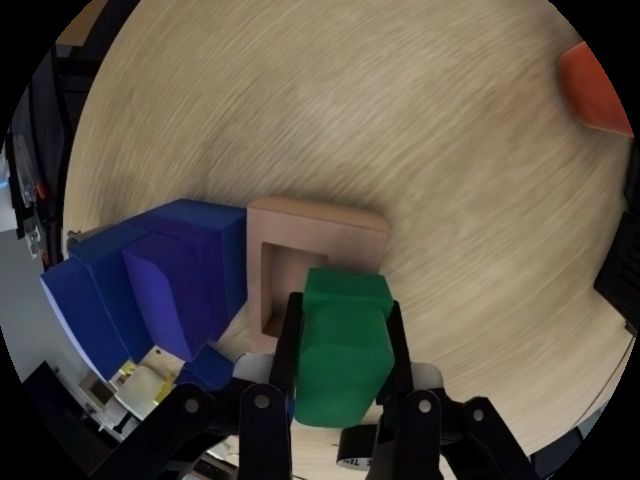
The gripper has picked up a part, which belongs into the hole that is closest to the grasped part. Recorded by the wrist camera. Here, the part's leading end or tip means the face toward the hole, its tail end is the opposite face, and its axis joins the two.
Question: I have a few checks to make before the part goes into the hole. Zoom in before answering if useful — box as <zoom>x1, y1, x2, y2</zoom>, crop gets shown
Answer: <zoom>260, 170, 530, 440</zoom>
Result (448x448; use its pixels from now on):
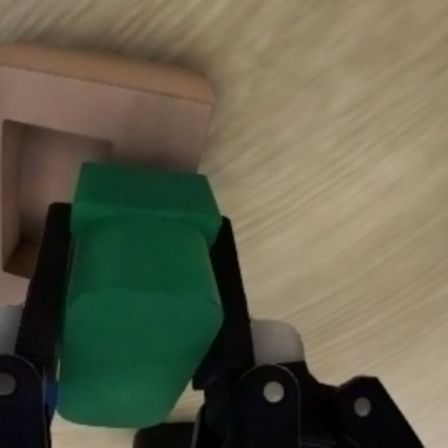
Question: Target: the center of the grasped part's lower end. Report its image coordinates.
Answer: [126, 262]
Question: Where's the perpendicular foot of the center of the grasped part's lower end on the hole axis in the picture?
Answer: [35, 245]
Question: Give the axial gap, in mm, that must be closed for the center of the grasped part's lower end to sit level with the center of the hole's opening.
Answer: 14 mm
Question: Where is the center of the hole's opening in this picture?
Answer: [48, 218]
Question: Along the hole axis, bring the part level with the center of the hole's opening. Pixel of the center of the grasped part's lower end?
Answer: [131, 232]
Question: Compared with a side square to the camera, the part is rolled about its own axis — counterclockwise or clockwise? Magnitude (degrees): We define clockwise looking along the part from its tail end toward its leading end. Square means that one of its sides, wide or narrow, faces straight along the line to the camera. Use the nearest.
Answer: 9° clockwise
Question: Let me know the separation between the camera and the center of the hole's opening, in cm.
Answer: 12.4 cm
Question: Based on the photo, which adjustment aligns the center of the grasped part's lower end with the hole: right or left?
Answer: left
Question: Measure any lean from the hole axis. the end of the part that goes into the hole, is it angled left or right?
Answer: left
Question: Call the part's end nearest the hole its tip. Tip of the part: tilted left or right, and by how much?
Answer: Left by 7°
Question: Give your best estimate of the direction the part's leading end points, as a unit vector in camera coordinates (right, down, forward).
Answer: [0.05, -0.36, 0.93]
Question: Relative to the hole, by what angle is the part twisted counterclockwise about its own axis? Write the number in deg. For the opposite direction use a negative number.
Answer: 2
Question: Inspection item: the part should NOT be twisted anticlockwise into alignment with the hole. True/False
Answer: True
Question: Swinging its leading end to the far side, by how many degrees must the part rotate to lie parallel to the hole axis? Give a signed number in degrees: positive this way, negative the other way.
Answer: -2
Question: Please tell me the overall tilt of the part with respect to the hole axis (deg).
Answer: 7
